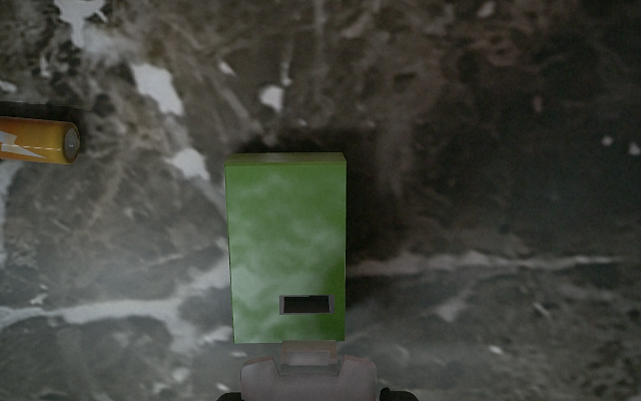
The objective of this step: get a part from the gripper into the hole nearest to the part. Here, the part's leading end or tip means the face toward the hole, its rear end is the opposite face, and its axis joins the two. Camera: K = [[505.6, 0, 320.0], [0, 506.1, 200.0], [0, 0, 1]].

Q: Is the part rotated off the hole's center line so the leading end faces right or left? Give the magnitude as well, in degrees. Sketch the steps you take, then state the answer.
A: Leading end at (309, 342)
10 mm back along its center line: (308, 370)
If it were straight, that would be at (309, 371)
The difference has a component of 0.8 px left
At about 5.54 px/mm, that's 0.8 / 5.54 = 0.1 mm
Its rear end leans asin(0.1 / 10) = 1° that way, so its leading end points right
Answer: 1° right

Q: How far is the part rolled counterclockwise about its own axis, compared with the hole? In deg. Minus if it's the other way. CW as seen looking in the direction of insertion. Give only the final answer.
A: -1

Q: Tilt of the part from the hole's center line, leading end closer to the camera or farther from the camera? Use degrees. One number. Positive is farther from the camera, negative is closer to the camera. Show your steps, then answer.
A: Leading end at (309, 342)
10 mm back along its center line: (308, 370)
If it were straight, that would be at (309, 371)
The difference has a component of 0.8 px closer to the camera
At about 4.92 px/mm, that's 0.8 / 4.92 = 0.2 mm
Its rear end leans asin(0.2 / 10) = 1° that way, so its leading end points farther from the camera
Answer: 1

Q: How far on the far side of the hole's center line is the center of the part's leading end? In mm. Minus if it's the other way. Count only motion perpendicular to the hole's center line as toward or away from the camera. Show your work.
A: Leading end at (309, 342), hole at (306, 304)
Gap along the axis ≈ 23.0 mm
Pushed straight in, it lands at (308, 293)
Its miss has a component of 10.7 px closer to the camera
Scale that way ≈ 3.77 px/mm
Offset = 10.7 / 3.77 = 2.8 mm
Answer: -2.8

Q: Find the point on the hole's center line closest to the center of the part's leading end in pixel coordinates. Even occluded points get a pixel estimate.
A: (307, 355)
